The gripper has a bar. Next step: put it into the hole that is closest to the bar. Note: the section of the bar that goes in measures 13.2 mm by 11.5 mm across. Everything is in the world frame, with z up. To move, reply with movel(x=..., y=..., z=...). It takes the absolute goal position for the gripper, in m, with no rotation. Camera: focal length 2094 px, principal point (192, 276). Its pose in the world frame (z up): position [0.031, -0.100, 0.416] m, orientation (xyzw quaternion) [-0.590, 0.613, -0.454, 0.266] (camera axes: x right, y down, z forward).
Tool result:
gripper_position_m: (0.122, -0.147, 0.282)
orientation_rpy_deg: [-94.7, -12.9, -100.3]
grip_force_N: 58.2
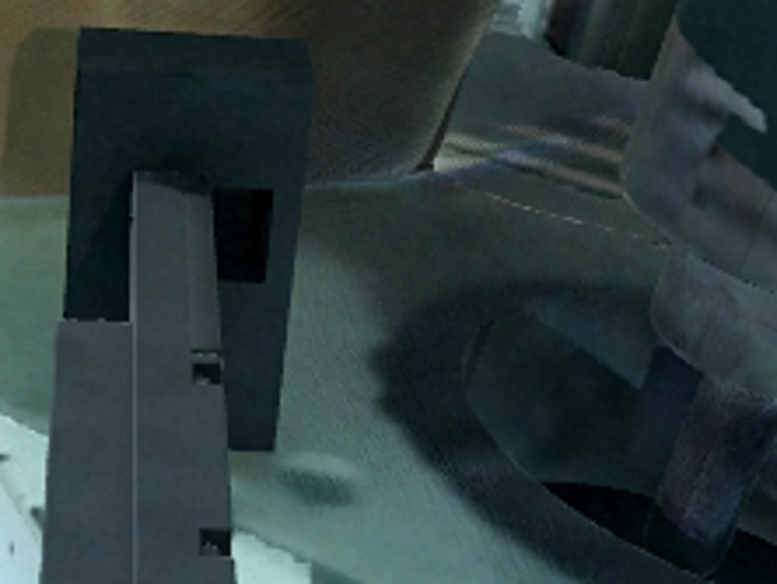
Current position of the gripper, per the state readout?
(0.122, -0.147, 0.282)
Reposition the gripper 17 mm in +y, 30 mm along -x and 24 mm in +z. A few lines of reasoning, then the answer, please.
Now at (0.122, -0.147, 0.282)
Move by (-0.030, 0.017, 0.024)
x: 0.122 - 0.030 = 0.092
y: -0.147 + 0.017 = -0.130
z: 0.282 + 0.024 = 0.306
Answer: movel(x=0.092, y=-0.130, z=0.306)
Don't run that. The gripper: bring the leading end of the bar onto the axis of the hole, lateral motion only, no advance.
movel(x=0.121, y=-0.156, z=0.277)
